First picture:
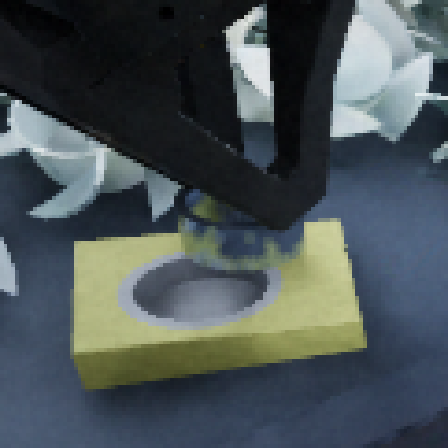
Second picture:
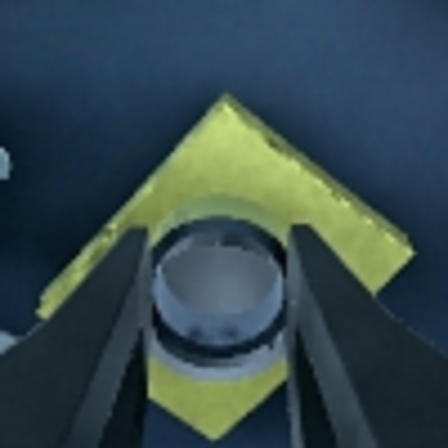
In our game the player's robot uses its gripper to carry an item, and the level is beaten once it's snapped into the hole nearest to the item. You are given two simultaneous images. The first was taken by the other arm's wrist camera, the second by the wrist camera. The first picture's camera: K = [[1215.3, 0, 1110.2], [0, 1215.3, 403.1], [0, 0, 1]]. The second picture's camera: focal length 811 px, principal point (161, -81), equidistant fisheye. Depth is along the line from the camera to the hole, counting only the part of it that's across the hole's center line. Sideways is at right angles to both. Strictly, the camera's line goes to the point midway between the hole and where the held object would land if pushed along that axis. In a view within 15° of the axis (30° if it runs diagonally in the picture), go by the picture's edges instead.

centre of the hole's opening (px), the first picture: (202, 287)
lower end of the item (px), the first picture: (245, 243)
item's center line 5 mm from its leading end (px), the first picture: (242, 224)
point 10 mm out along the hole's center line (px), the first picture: (191, 250)
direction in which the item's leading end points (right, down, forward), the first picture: [-0.27, 0.77, 0.58]
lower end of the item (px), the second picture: (220, 263)
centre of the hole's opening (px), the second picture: (216, 309)
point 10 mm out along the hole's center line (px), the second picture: (213, 337)
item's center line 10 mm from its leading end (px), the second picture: (218, 286)
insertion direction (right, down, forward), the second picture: [0.12, -0.01, 0.99]
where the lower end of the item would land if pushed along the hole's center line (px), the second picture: (222, 248)
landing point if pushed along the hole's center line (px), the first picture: (251, 264)

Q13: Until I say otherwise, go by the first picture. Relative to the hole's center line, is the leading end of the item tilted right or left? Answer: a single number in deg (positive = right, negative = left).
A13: -4

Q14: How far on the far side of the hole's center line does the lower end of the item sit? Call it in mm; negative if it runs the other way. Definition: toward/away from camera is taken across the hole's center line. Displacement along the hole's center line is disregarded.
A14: 6

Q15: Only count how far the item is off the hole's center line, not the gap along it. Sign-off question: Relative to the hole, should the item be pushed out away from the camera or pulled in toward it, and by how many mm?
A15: In toward the camera, 6 mm

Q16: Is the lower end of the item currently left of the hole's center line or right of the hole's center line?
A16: right

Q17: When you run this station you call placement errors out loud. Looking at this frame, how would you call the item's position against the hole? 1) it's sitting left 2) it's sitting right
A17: 2
